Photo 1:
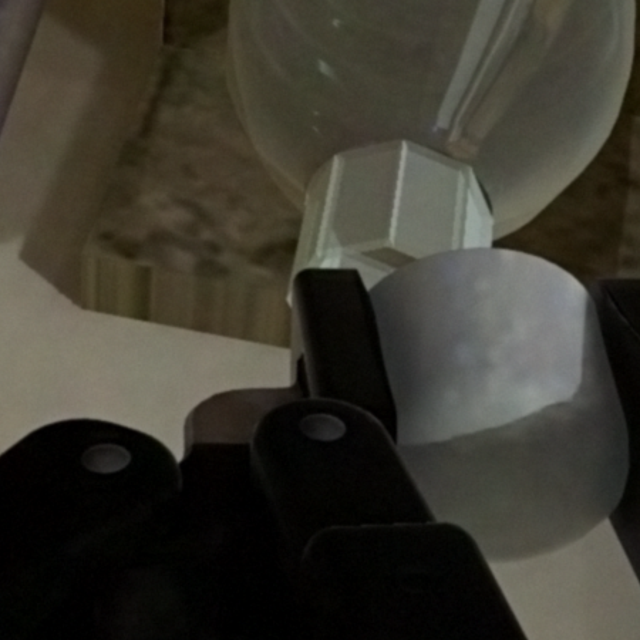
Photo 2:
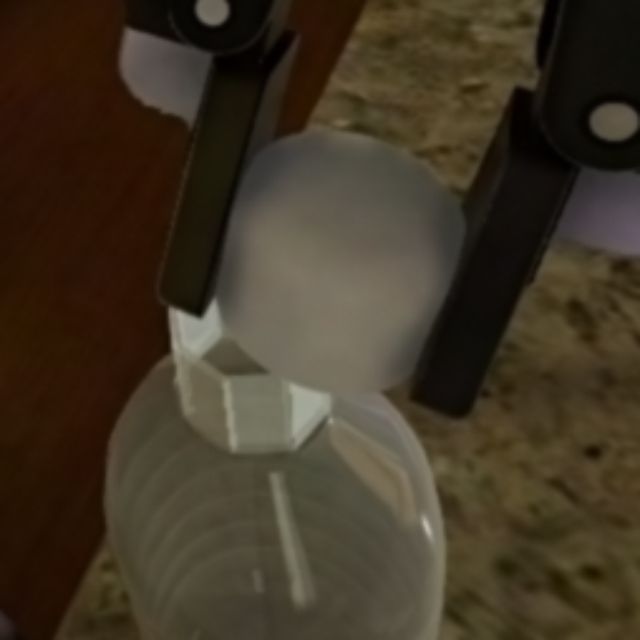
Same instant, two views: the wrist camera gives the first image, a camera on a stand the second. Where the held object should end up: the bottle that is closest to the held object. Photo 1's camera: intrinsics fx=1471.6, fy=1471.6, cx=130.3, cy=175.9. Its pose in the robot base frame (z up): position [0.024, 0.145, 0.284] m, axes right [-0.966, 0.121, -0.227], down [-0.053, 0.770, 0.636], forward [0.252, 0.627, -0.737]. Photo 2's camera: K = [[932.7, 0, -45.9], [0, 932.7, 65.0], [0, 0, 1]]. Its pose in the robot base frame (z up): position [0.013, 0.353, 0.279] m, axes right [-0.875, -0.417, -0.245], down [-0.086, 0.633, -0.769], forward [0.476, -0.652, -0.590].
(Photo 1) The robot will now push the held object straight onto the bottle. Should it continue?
No. Tilt the held object's tail end 10.5° to the left and 2.0° further from the camera, pivoting on its leading end. Shift the held object 10.1 mm to the left and 2.2 mm further from the camera. Then slide it straight on.
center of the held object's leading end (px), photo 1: (470, 340)
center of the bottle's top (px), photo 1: (384, 310)
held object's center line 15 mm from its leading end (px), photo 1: (489, 440)
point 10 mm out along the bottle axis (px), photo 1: (375, 372)
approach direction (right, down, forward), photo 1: [0.23, -0.64, 0.74]
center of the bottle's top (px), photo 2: (244, 317)
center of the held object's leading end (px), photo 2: (319, 302)
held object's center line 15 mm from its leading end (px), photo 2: (341, 233)
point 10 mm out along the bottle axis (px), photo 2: (240, 274)
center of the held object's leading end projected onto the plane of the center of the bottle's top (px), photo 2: (320, 324)
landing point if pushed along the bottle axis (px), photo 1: (473, 308)
